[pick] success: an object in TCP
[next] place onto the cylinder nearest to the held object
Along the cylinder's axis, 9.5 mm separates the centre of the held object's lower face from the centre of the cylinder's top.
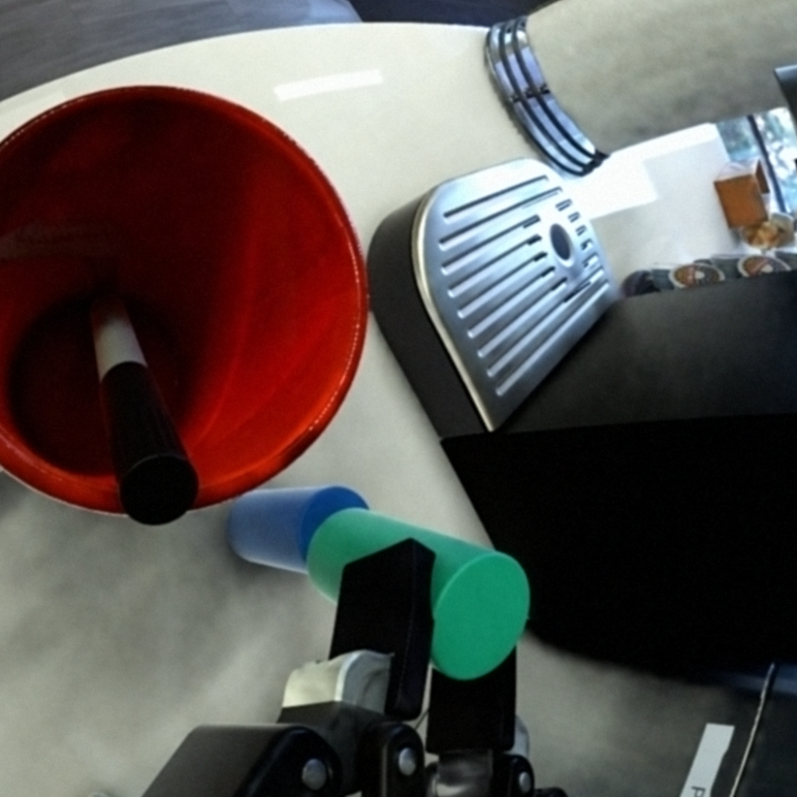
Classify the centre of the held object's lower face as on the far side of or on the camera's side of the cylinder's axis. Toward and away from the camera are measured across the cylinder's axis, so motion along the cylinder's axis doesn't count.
Camera's side
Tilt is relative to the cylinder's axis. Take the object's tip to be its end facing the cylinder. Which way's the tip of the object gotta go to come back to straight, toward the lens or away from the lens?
Toward
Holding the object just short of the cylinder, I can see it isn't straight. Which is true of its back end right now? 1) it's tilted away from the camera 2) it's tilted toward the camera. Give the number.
2
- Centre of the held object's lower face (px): x=350, y=555
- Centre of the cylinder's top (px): x=338, y=532
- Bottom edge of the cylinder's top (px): x=333, y=579
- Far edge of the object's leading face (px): x=389, y=559
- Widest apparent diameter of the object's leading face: 97 px
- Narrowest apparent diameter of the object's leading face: 82 px
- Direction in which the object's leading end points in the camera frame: [-0.57, -0.18, 0.80]
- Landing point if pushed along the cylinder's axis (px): x=332, y=553
